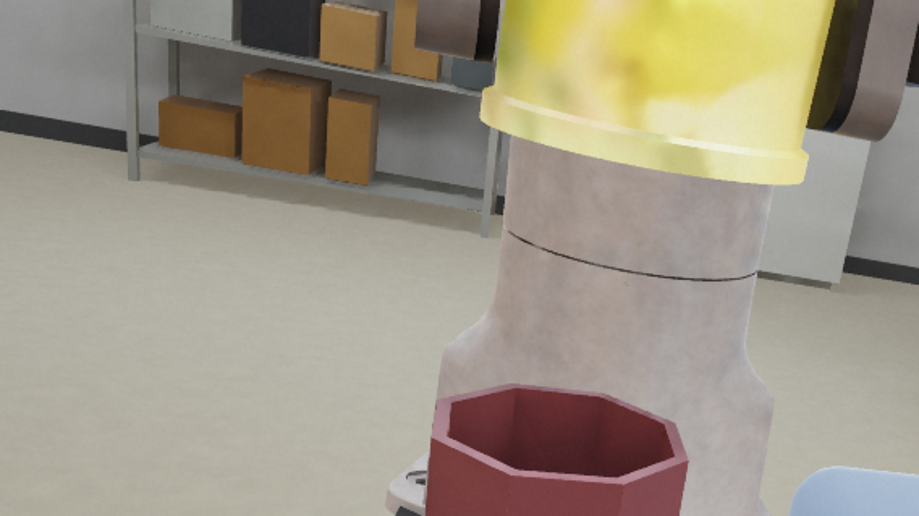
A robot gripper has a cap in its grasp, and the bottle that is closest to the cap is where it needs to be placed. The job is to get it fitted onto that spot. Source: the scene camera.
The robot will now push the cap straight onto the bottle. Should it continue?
Not yet. Move the cap 4.7 mm left and 7.4 mm closer to the camera. Then slide it straight on.
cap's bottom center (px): (646, 152)
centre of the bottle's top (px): (562, 428)
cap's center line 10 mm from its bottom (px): (661, 52)
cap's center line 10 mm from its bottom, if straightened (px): (661, 52)
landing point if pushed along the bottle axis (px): (608, 410)
